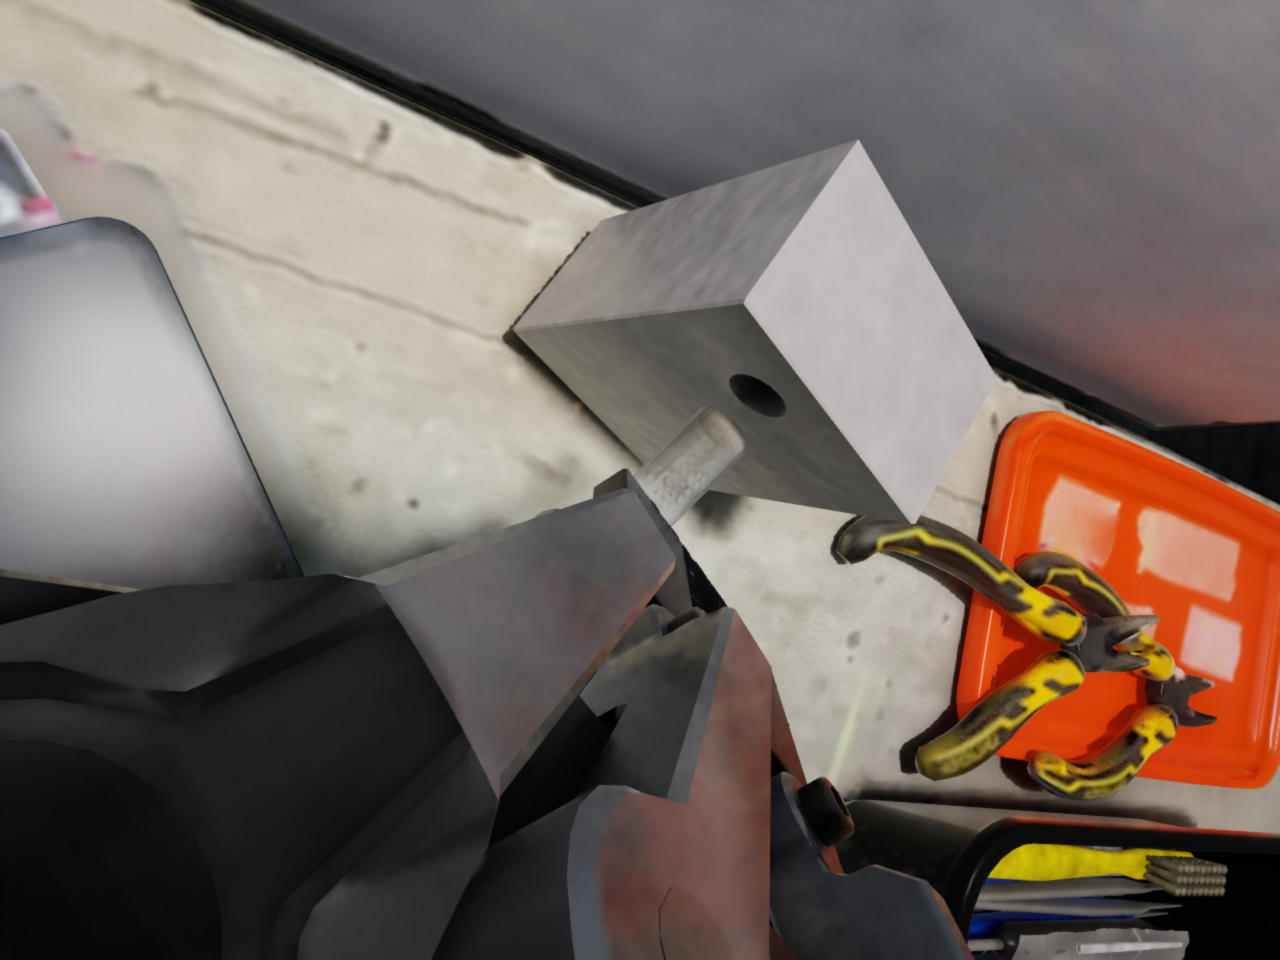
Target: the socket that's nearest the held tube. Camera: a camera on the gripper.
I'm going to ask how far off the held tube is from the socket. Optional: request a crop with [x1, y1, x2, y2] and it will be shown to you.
[590, 330, 810, 550]
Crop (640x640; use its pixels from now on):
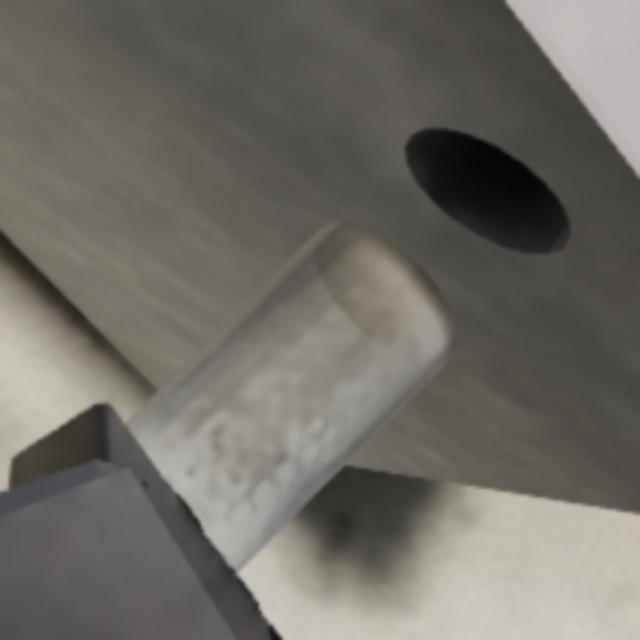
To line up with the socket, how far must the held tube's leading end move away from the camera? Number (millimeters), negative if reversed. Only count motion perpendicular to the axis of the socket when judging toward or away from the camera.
+0.4
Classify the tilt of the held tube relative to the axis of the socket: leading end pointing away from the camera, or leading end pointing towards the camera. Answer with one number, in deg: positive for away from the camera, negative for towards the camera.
+6
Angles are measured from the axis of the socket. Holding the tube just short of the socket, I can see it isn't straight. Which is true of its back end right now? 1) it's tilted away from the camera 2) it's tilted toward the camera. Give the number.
2
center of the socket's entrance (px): [486, 192]
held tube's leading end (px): [384, 294]
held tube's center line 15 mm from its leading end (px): [219, 459]
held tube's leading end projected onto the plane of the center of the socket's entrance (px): [465, 174]
